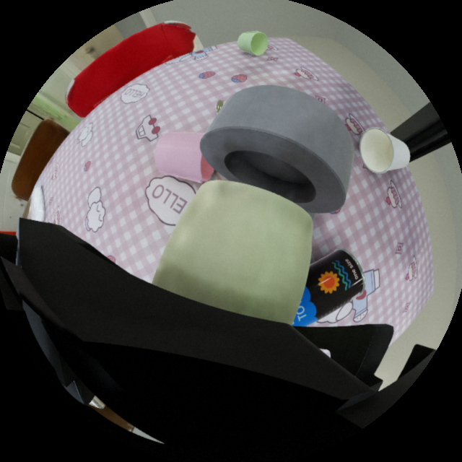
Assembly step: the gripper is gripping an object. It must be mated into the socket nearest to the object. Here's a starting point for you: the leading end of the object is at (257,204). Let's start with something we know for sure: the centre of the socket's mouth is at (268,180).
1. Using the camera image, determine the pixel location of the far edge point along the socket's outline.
(263,193)

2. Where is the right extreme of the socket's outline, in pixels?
(311,201)

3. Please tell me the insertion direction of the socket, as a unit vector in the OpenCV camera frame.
[0.41, -0.91, 0.00]

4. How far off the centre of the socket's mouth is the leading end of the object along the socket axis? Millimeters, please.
27 mm

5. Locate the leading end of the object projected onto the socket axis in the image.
(255,212)

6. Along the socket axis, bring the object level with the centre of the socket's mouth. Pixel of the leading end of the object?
(274,163)

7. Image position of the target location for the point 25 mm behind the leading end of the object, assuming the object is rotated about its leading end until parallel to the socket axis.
(238,247)

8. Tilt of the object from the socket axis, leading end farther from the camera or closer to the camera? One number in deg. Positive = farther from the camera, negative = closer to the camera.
0

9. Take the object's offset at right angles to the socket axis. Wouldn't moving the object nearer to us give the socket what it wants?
No

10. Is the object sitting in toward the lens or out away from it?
in

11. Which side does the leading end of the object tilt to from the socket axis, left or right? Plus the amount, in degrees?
5 degrees left
